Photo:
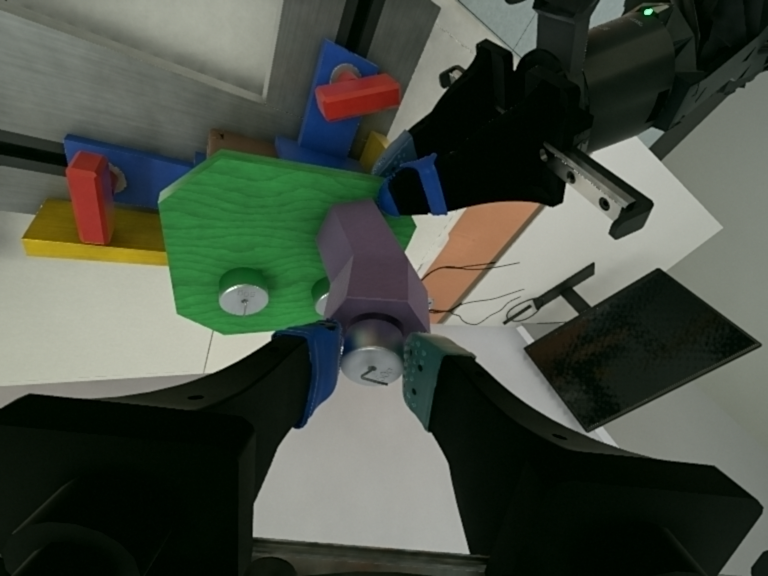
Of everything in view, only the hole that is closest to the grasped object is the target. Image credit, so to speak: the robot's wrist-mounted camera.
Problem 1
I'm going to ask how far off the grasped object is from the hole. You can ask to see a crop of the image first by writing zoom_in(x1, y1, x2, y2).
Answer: zoom_in(320, 290, 460, 430)
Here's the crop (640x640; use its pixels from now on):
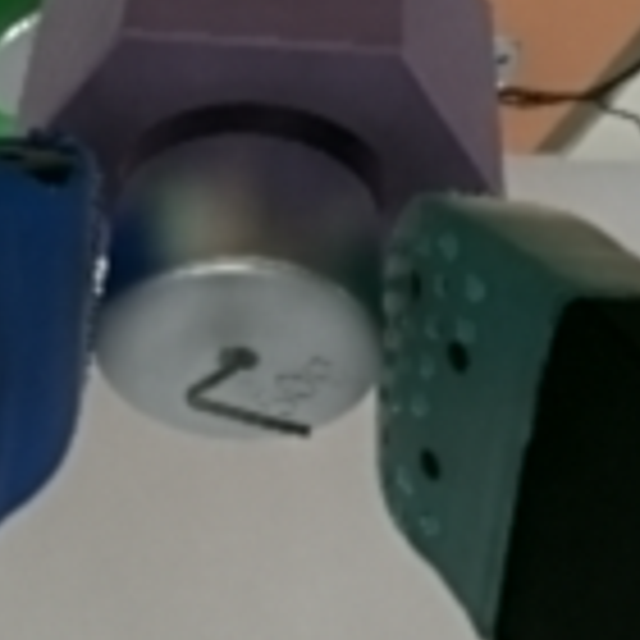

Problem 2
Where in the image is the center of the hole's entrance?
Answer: [254, 187]

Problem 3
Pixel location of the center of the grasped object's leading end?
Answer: [247, 226]

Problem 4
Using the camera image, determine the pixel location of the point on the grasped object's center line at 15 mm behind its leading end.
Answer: [237, 362]

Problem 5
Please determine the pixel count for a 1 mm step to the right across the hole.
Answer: 10.6

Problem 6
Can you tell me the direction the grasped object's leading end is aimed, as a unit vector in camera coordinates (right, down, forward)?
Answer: [0.03, -0.62, 0.78]

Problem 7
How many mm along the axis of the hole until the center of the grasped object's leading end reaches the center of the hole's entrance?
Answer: 4.6 mm

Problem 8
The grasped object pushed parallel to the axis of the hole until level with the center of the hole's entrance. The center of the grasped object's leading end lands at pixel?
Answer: [250, 185]

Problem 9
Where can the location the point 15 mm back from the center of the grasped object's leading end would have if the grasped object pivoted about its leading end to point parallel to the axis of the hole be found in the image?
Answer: [235, 375]

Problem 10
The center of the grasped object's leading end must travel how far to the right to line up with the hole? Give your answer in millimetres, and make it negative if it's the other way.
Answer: +0.4

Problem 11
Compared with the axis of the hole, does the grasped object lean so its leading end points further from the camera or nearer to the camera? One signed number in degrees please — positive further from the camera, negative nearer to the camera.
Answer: +8

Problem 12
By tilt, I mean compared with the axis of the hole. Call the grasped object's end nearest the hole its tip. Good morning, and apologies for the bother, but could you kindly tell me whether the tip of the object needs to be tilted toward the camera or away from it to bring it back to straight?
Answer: Toward

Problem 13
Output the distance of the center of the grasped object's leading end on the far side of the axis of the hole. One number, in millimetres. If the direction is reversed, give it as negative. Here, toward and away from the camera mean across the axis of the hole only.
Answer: -0.3

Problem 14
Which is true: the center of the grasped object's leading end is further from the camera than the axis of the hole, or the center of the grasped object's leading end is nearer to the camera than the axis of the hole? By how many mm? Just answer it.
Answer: nearer, 0.3 mm
